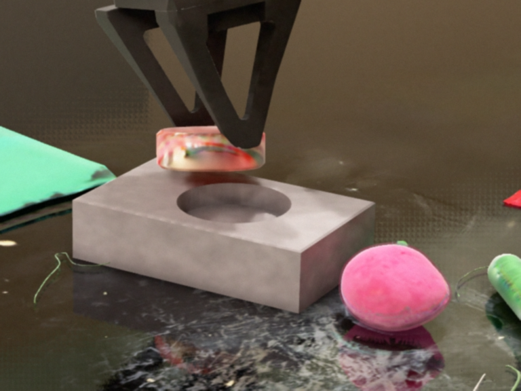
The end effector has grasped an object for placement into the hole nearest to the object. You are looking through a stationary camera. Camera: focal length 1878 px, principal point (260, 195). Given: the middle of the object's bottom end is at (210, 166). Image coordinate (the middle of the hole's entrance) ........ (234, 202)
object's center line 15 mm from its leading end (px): (210, 135)
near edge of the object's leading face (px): (210, 172)
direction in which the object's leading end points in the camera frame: [0.00, 0.99, 0.11]
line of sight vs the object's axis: 84.6°
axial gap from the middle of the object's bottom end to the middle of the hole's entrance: 9.3 mm
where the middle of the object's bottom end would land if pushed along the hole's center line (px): (210, 185)
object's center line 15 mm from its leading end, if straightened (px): (211, 137)

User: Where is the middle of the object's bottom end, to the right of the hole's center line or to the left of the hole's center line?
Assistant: left

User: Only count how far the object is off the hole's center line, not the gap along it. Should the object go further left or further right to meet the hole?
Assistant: right

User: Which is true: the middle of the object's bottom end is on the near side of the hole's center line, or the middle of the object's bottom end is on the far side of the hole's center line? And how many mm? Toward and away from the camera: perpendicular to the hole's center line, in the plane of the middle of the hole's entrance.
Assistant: far side, 23.6 mm

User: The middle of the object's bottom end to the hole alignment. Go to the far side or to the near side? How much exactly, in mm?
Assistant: near side, 23.6 mm

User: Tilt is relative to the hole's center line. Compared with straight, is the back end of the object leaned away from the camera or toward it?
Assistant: Away from the camera

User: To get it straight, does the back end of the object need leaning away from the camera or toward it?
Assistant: Toward the camera
